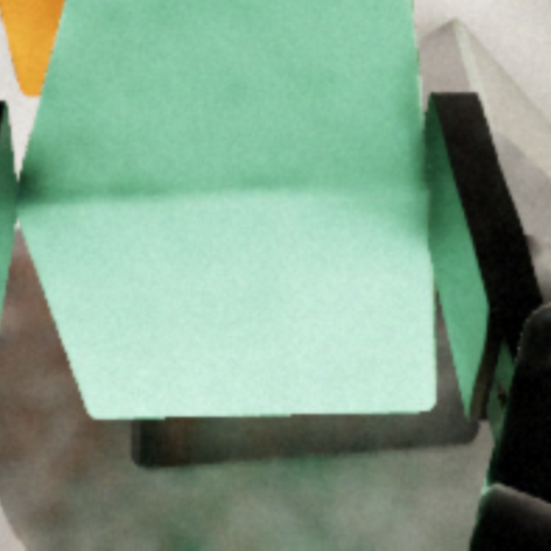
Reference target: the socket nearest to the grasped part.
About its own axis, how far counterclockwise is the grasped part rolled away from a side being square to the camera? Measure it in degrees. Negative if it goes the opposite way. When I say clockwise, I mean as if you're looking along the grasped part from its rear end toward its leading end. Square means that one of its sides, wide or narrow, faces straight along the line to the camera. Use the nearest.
-14
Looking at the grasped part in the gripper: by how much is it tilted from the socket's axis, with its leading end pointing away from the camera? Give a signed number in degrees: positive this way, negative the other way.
-1
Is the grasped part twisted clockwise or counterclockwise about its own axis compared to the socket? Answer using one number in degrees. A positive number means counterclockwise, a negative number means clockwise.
-5
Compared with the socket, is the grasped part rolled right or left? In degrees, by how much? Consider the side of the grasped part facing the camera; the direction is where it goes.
Left, 5 degrees
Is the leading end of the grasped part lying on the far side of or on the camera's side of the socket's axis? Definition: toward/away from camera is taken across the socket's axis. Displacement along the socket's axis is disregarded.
Camera's side
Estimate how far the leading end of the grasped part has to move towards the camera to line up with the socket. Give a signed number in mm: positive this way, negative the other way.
-4.9
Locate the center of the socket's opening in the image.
x=294, y=306
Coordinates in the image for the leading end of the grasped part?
x=265, y=276
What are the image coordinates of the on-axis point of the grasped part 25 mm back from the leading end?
x=246, y=194
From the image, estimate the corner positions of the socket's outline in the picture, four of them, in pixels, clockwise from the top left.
x=141, y=196, x=429, y=174, x=483, y=443, x=127, y=470
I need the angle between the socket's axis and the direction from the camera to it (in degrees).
31 degrees
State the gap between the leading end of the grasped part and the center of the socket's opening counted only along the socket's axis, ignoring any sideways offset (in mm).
19.3 mm
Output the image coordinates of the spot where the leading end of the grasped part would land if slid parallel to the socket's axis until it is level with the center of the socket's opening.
x=271, y=332
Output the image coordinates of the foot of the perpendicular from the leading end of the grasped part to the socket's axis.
x=289, y=250
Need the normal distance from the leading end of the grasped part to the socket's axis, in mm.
7.0 mm
